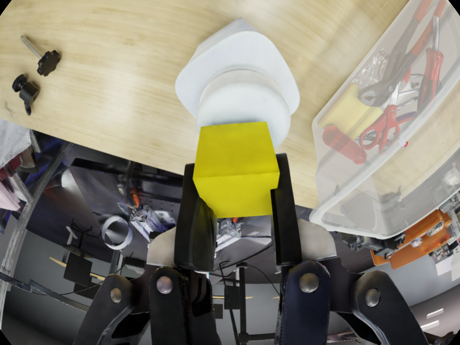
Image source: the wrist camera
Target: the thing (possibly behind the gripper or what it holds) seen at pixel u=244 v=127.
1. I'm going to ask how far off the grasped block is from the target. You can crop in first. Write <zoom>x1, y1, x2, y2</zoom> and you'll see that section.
<zoom>140, 40, 340, 240</zoom>
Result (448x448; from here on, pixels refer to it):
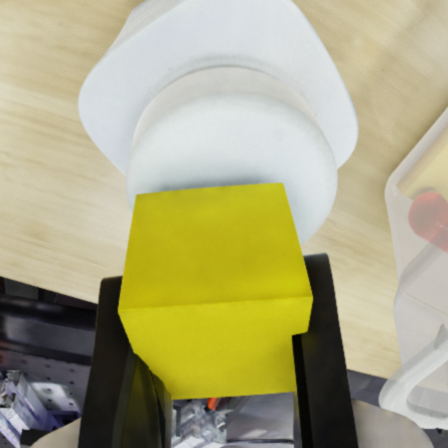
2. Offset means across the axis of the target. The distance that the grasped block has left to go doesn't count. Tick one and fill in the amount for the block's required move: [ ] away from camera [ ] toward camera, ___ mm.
Toward camera, 7.1 mm
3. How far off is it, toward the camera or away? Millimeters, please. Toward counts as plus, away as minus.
-7.1 mm
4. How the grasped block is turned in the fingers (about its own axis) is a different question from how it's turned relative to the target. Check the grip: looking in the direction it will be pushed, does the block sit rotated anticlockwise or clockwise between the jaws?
It sits rotated clockwise between the jaws.
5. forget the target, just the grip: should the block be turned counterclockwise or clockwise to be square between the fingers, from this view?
counterclockwise
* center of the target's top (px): [233, 196]
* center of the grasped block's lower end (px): [214, 241]
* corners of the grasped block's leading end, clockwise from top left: [135, 193], [283, 181], [279, 282], [159, 291]
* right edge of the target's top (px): [339, 190]
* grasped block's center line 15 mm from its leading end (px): [217, 304]
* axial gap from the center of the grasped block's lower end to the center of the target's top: 4.1 mm
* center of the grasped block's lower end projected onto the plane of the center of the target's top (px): [214, 227]
